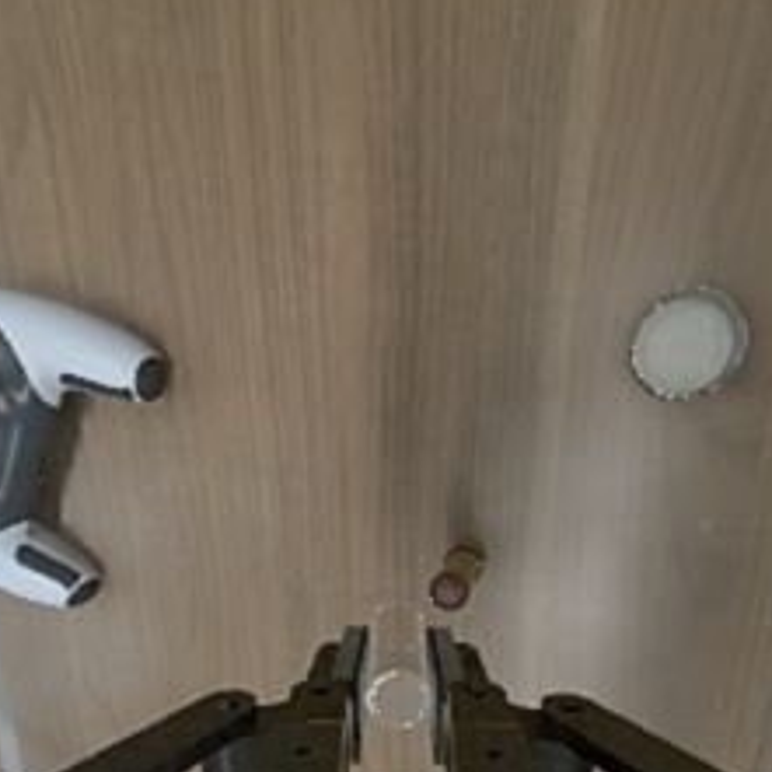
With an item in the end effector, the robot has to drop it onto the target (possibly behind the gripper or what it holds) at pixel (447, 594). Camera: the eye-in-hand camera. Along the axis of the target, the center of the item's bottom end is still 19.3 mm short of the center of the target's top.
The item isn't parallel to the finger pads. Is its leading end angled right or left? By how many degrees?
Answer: 1 deg left

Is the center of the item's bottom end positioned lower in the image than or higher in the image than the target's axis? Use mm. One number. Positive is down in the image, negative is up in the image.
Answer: 6.2

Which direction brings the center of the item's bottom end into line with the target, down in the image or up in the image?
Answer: Up

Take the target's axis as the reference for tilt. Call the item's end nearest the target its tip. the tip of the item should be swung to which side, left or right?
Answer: right

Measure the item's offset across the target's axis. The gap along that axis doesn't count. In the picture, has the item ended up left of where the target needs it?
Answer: Yes

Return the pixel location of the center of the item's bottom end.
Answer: (396, 624)

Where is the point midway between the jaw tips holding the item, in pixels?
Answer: (398, 667)

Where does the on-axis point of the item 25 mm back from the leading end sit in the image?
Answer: (397, 654)

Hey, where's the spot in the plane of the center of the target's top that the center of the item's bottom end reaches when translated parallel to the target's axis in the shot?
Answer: (409, 607)

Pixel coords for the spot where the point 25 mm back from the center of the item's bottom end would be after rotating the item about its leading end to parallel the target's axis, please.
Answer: (376, 653)
